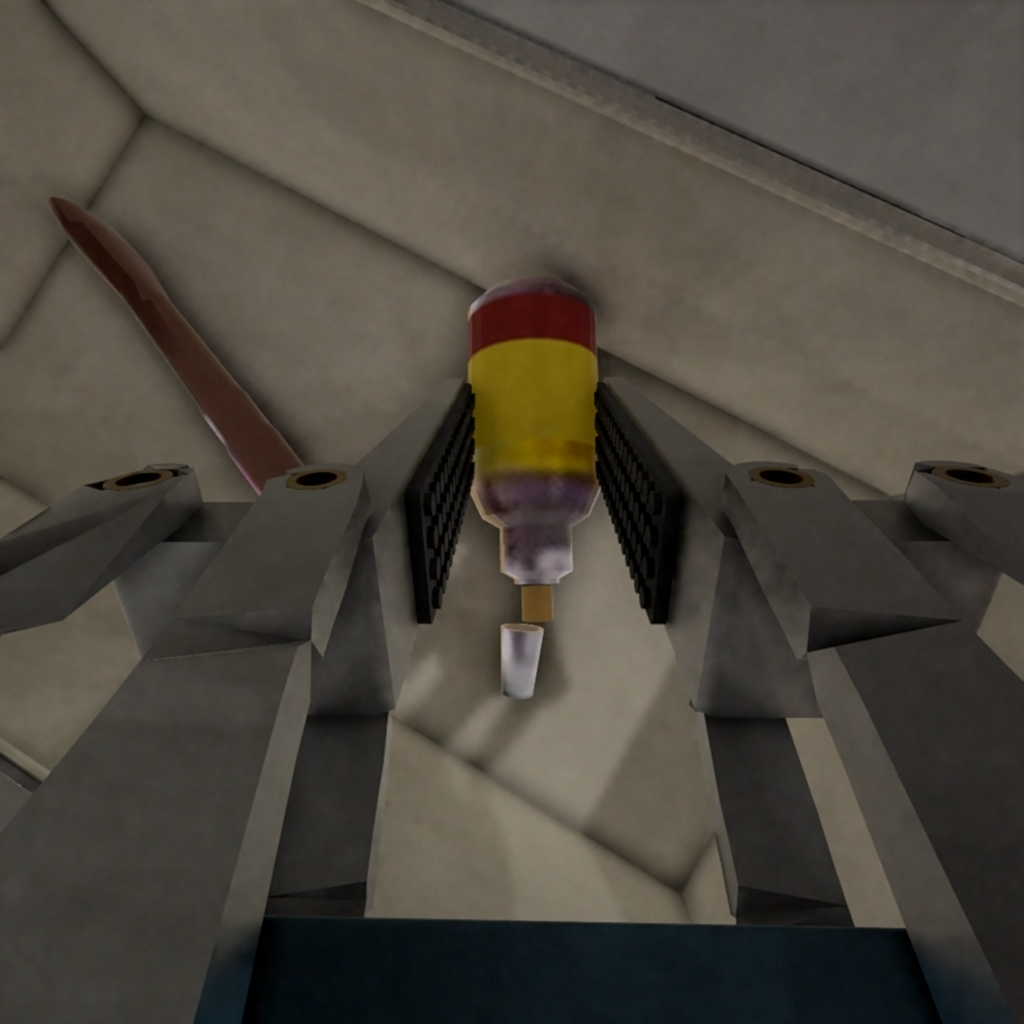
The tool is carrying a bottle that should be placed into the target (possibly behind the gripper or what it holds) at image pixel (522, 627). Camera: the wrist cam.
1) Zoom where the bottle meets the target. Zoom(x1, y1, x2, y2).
zoom(470, 500, 630, 660)
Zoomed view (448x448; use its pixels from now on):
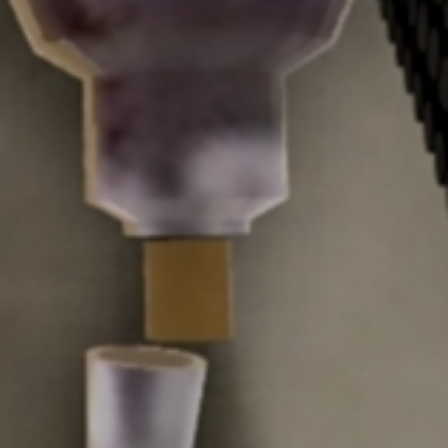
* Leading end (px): [189, 337]
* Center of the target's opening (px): [146, 357]
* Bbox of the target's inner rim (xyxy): [97, 348, 195, 367]
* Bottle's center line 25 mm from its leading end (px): [183, 48]
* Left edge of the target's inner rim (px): [97, 353]
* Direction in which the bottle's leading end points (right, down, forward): [0.02, 0.99, -0.12]
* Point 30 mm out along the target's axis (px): [172, 22]
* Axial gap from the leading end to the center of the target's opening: 2.8 mm
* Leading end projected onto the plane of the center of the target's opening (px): [187, 370]
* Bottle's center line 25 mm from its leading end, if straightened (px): [212, 48]
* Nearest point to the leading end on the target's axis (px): [148, 326]
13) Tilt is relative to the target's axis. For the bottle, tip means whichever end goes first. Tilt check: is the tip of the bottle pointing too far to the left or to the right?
right
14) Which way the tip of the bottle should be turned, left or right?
It should be turned to the left.
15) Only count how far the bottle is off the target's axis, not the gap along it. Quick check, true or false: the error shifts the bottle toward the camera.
True
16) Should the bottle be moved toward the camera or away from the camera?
away from the camera
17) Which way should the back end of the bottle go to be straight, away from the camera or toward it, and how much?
Toward the camera, 4 degrees.
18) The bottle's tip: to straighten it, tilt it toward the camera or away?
Away, by 4°.
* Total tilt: 7°
